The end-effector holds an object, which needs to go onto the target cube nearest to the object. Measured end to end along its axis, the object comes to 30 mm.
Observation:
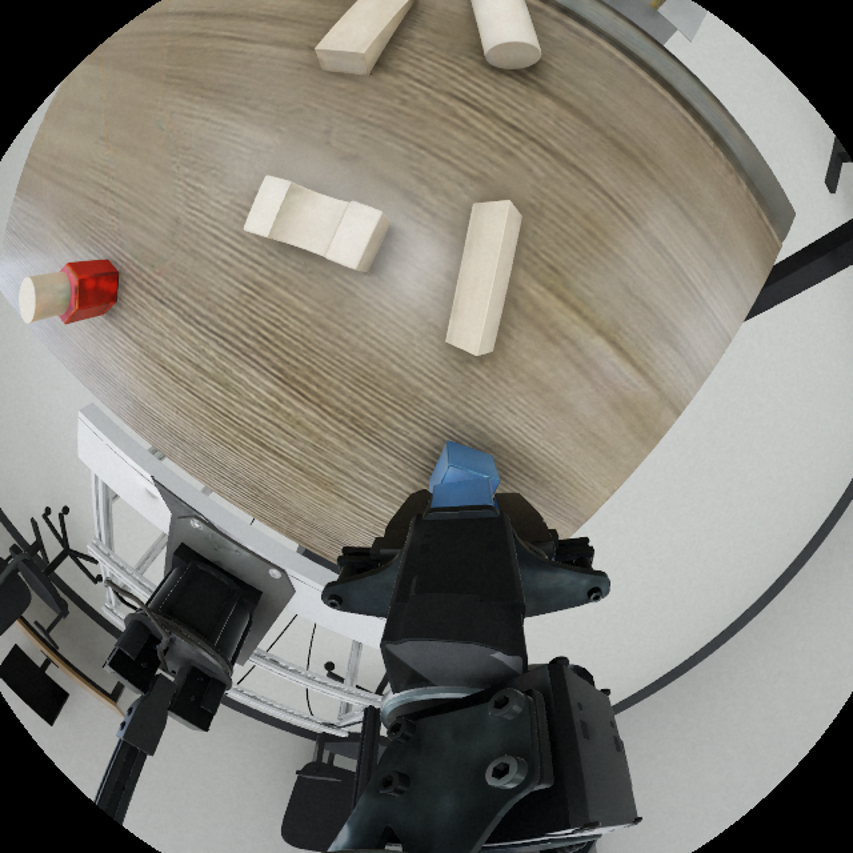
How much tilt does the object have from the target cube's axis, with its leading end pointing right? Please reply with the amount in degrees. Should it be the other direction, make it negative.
3

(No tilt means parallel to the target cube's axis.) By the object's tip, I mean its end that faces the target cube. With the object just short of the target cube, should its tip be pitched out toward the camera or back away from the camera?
Out toward the camera

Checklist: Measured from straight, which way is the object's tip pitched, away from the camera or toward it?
The tip is pitched 8° away from the camera.

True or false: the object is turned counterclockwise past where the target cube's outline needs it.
True

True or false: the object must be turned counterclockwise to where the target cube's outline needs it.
False

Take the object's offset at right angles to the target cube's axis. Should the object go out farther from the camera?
No

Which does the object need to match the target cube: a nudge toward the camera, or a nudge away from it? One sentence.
It needs a nudge toward the camera.

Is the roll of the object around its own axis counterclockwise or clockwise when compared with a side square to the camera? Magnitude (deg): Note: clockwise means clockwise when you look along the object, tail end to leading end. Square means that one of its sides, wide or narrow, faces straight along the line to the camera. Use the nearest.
Counterclockwise, 9°
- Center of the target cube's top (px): (464, 495)
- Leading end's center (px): (465, 504)
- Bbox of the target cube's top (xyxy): [427, 463, 502, 523]
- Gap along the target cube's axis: 4.1 mm
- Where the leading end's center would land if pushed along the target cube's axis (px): (464, 499)
